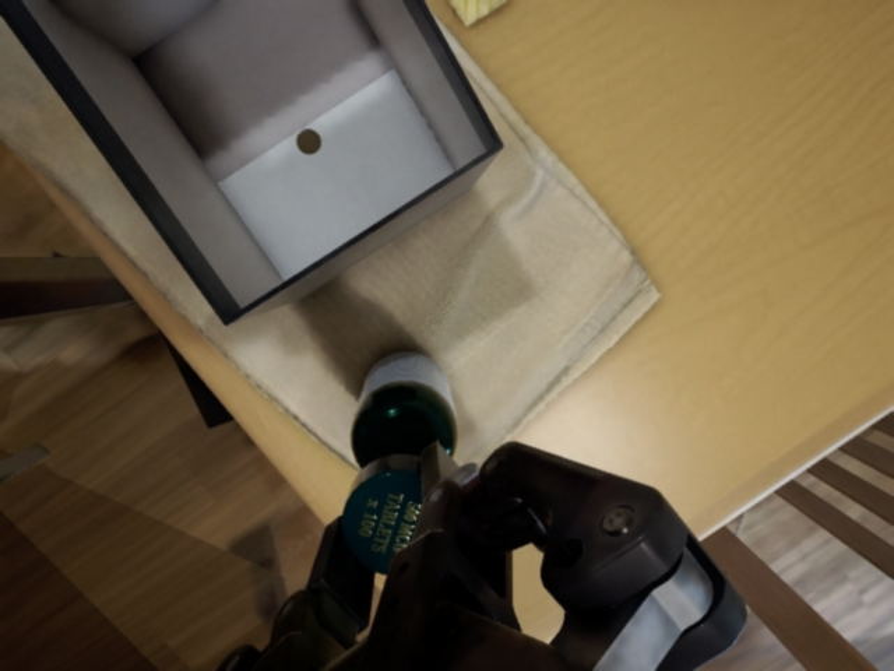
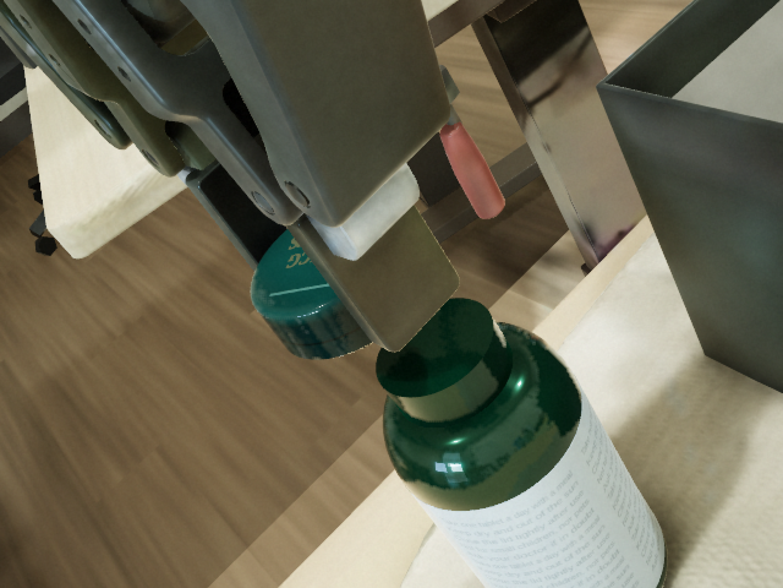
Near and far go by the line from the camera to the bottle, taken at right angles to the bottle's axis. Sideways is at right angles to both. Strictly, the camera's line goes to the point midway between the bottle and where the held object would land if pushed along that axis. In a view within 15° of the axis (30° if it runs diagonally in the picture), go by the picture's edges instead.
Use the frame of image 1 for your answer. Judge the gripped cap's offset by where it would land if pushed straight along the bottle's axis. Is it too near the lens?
No
